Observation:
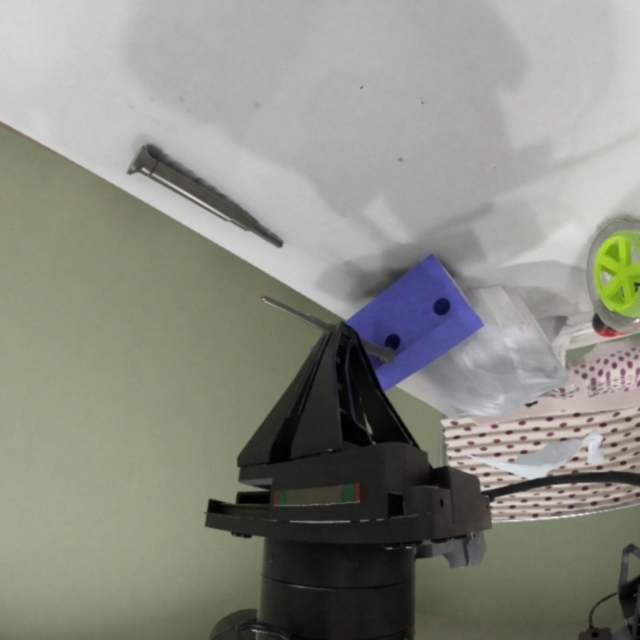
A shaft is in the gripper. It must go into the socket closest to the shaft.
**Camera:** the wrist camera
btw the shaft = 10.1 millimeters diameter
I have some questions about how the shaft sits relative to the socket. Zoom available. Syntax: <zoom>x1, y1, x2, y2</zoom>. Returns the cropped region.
<zoom>330, 310, 430, 410</zoom>
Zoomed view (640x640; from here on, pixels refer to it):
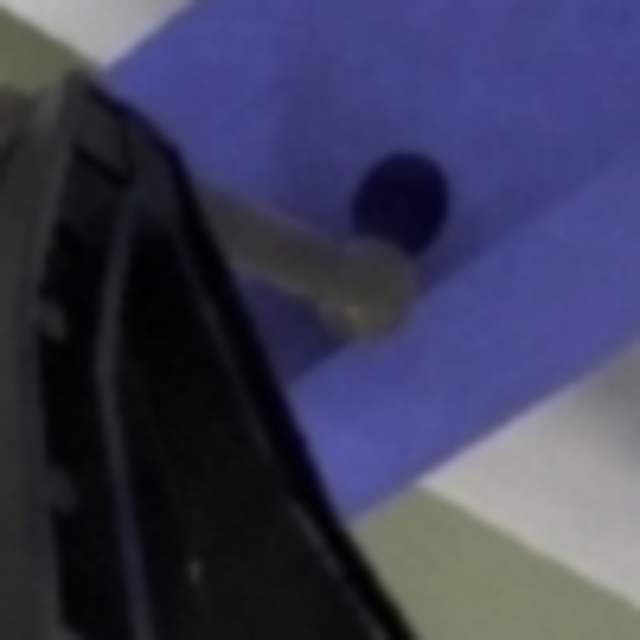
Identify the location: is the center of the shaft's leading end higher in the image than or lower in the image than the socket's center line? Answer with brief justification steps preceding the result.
Leading end at [374, 294], socket at [399, 206]
Gap along the axis ≈ 1.3 mm
Pushed straight in, it lands at [380, 297]
Its miss has a component of 90.4 px down in the image
Scale that way ≈ 10.12 px/mm
Offset = 90.4 / 10.12 = 8.9 mm
So: lower
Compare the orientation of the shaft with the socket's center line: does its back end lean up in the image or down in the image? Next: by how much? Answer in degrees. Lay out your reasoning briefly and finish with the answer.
Leading end at [374, 294]
20 mm back along its center line: [262, 242]
If it were straight, that would be at [264, 248]
The difference has a component of 4.0 px up in the image
At about 11.07 px/mm, that's 4.0 / 11.07 = 0.4 mm
Its back end leans asin(0.4 / 20) = 1° that way, so its leading end points down in the image
So: up, 1 degree
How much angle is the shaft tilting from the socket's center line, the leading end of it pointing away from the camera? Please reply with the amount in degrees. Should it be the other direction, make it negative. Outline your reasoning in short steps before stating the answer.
If it were straight, the shaft would be seen about 33° from end-on
It's seen about 34° from end-on
Its back end leans 34 - 33 = 1° away from the camera, so its leading end points towards the camera
So: -1
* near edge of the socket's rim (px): [444, 226]
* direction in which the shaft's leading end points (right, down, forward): [0.67, 0.32, 0.67]
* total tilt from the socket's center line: 2 degrees
